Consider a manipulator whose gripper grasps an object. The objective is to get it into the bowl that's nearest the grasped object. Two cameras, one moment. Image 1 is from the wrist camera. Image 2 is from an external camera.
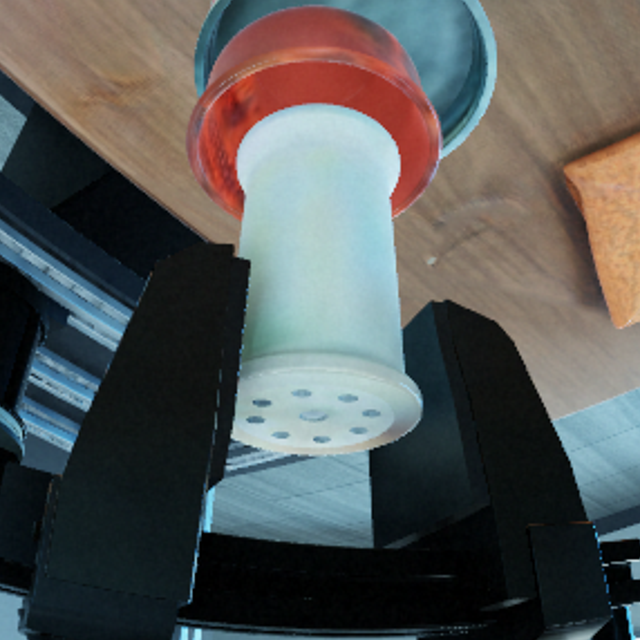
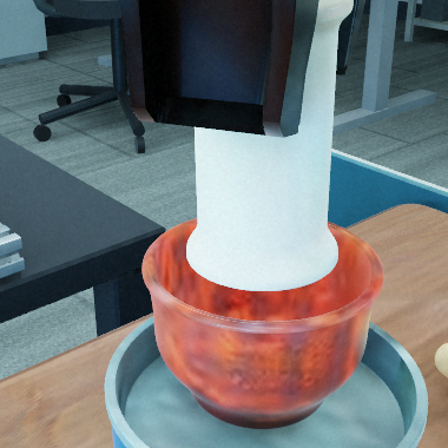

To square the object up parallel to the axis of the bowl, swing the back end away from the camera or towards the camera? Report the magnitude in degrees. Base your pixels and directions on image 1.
towards, 1 degree
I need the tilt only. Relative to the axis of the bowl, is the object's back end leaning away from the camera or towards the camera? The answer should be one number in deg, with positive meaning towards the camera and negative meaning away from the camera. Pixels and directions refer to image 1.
-1
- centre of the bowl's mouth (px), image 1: x=313, y=158
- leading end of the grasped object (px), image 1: x=318, y=165
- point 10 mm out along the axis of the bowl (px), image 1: x=313, y=198
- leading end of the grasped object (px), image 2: x=261, y=253
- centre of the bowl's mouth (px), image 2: x=261, y=259
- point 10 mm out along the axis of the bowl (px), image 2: x=262, y=213
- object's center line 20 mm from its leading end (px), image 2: x=262, y=157
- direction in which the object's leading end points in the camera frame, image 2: [0.04, 0.91, 0.42]
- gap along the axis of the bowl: 1.8 mm
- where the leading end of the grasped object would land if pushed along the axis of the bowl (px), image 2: x=261, y=261
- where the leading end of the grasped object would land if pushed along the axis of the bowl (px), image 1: x=318, y=158
